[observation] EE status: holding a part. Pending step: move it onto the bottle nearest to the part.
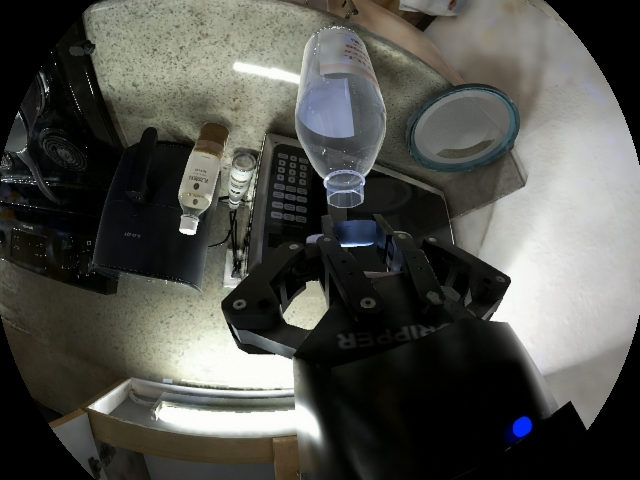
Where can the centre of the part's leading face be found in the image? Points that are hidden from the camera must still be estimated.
[352, 223]
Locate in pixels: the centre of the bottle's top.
[345, 199]
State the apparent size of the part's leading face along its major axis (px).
45 px
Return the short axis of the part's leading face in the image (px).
6 px
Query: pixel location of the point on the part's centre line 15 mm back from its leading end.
[354, 243]
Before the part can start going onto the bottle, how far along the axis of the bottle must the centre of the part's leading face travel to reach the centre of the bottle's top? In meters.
0.0130 m
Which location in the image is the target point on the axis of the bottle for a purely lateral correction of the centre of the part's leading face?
[346, 216]
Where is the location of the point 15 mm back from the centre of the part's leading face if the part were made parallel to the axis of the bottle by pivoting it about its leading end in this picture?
[353, 243]
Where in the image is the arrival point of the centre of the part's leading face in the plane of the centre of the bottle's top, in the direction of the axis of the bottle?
[352, 206]
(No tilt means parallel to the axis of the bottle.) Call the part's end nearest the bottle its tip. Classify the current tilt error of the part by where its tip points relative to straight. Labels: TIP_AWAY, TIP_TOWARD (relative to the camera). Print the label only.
TIP_TOWARD
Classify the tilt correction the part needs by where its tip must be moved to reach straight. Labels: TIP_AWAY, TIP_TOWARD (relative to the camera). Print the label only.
TIP_AWAY
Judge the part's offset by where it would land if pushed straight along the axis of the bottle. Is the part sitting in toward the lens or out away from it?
out
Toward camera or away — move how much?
11.5 mm toward the camera.
